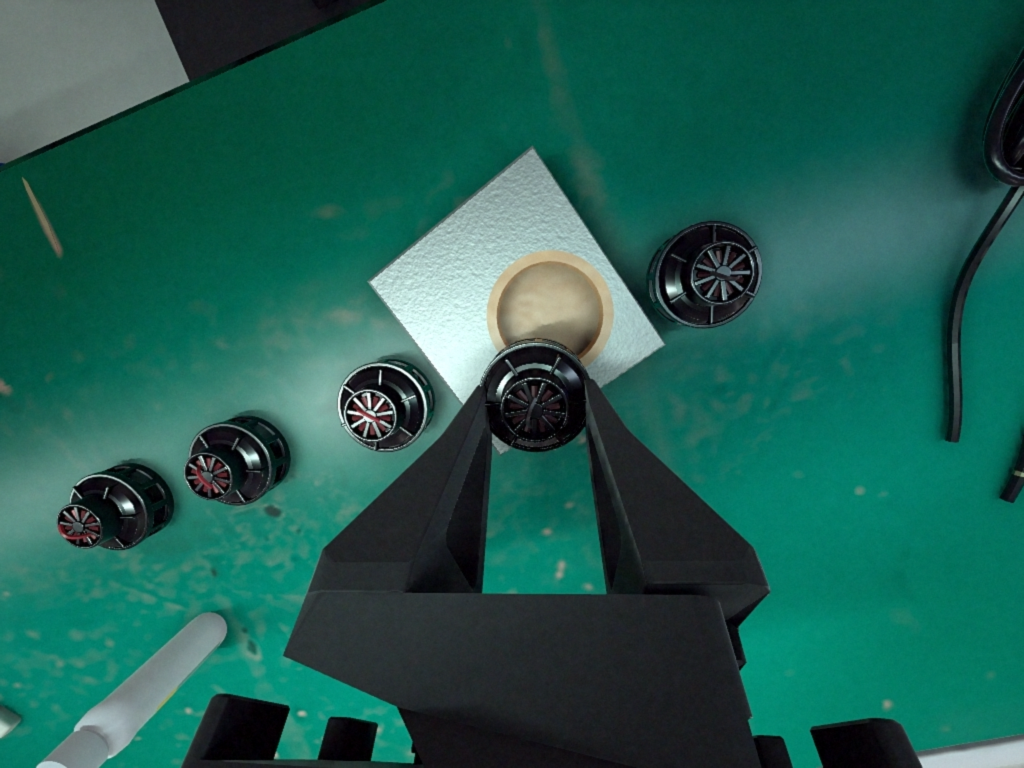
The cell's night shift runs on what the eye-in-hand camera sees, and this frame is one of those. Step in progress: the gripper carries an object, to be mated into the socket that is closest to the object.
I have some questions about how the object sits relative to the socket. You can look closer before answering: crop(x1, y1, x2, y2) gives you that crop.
crop(300, 200, 710, 610)
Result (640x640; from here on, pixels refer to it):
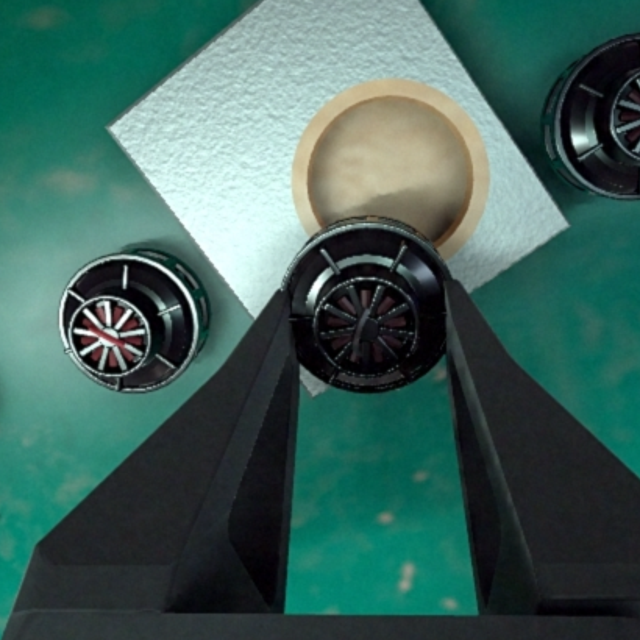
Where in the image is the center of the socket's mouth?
(389, 181)
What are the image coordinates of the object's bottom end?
(368, 294)
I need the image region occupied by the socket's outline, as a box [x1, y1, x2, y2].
[306, 95, 473, 264]
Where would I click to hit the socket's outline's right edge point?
(473, 181)
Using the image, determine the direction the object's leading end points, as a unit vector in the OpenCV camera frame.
[0.07, -0.25, 0.96]
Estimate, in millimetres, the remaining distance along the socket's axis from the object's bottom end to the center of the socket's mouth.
Hard to tell from nearly end-on: about 0 to 8 mm. A side view would help.
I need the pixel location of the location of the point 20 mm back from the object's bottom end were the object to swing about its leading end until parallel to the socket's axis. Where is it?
(367, 313)
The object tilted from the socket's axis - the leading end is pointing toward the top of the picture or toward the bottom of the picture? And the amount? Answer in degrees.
4 deg up
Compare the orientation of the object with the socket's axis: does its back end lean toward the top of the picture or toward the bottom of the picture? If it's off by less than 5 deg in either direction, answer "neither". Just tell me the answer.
neither
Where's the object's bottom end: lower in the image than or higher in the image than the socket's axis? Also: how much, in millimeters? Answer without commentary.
26.3 mm lower
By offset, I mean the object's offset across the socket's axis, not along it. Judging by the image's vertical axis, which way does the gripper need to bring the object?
Up
